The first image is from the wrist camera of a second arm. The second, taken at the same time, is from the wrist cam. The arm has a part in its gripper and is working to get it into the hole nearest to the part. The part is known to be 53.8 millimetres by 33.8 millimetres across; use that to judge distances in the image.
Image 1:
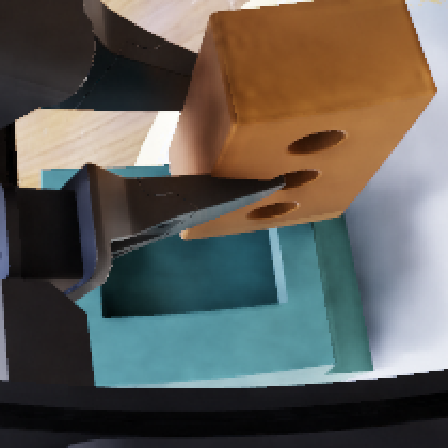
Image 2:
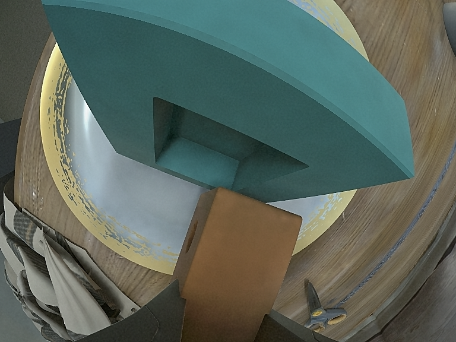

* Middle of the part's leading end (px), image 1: [253, 186]
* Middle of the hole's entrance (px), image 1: [190, 260]
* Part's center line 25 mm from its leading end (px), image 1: [268, 160]
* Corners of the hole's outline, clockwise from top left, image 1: [97, 214], [272, 201], [288, 302], [101, 317]
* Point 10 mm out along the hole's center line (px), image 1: [192, 251]
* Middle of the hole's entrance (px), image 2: [207, 164]
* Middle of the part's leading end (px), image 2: [241, 203]
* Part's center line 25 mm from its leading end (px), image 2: [224, 254]
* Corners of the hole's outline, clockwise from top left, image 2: [153, 95], [310, 166], [229, 192], [155, 163]
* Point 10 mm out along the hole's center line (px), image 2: [197, 192]
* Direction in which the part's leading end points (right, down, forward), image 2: [0.32, -0.92, 0.23]
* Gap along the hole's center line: 4.1 mm
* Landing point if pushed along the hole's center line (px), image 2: [244, 194]
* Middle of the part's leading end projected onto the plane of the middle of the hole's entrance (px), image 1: [251, 190]
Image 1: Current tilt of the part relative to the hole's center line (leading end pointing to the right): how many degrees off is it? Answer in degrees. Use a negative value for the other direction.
-4
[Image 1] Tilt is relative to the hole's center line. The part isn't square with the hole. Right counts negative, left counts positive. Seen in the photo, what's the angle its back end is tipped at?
-4°
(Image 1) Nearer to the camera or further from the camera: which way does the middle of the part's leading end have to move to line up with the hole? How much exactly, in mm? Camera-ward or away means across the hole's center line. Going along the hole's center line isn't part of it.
30.5 mm nearer
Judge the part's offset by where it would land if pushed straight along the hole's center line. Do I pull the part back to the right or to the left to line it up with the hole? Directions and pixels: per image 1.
left
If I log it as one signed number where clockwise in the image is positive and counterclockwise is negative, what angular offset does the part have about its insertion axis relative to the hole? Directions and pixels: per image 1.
-4°
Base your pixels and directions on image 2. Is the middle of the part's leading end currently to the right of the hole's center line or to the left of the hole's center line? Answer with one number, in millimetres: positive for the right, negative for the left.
17.2
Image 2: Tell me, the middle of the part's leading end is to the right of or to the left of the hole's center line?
Right
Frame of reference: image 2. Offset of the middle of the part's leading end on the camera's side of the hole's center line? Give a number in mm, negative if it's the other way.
-28.1
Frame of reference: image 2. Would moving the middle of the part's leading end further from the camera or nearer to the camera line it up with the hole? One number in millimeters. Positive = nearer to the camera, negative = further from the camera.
28.1
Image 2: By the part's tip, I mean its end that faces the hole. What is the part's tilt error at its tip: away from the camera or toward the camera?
The tip is off by 4° toward the camera.
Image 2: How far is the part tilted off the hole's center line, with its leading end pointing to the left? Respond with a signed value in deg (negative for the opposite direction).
-2
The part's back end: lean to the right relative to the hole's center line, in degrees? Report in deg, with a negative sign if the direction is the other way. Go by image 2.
-2
